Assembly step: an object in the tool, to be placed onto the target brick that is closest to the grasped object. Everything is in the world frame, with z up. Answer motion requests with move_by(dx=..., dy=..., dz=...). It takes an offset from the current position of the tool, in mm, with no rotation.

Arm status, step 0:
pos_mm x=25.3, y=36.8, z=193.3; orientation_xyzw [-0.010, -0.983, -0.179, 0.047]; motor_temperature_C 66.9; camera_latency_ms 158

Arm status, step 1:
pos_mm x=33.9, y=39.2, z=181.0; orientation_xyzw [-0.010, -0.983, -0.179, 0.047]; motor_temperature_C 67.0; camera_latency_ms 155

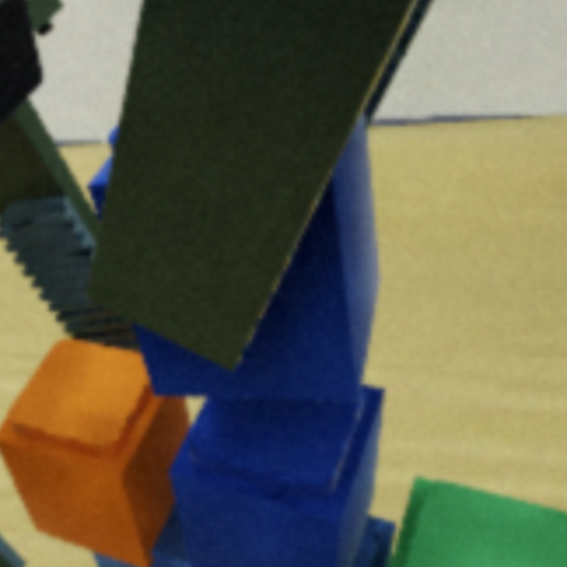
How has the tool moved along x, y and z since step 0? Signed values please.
x=8.6, y=2.4, z=-12.3
